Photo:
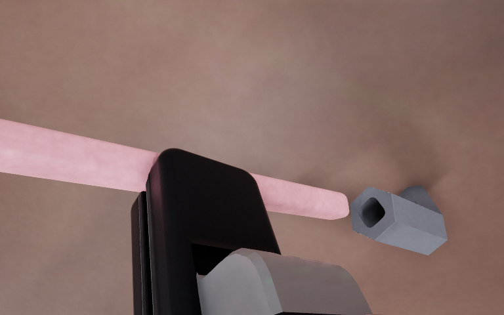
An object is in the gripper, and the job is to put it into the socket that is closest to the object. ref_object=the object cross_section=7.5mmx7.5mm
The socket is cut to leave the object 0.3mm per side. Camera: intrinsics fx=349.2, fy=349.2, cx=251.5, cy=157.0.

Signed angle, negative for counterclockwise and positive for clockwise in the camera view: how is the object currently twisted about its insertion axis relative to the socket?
29°
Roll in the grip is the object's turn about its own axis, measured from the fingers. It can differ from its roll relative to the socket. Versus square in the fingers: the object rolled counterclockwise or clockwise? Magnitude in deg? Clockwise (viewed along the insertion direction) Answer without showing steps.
Clockwise, 26°
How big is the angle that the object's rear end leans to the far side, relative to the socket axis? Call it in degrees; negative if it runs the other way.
-5
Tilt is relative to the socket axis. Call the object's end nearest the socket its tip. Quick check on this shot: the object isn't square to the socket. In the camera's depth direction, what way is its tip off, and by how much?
Away from the camera, 5°
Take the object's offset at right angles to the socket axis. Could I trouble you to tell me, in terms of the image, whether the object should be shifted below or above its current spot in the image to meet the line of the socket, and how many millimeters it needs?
Above, 1.6 mm
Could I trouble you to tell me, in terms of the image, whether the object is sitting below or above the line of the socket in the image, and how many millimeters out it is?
Below, 1.6 mm
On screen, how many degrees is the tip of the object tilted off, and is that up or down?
5°, up
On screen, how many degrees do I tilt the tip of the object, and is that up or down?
5°, down
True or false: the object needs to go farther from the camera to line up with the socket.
False
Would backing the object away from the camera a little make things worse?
Yes
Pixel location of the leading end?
[341, 207]
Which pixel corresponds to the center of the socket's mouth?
[371, 212]
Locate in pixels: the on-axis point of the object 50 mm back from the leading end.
[204, 182]
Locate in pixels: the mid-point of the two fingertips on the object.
[192, 185]
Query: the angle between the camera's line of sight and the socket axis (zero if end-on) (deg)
36°
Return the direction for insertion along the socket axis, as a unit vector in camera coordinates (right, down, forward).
[0.78, 0.29, 0.56]
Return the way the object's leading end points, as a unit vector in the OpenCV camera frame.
[0.75, 0.20, 0.63]
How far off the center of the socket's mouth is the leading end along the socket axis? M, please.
0.0107 m
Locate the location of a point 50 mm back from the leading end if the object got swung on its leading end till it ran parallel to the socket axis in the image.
[200, 160]
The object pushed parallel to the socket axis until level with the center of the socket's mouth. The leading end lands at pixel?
[362, 214]
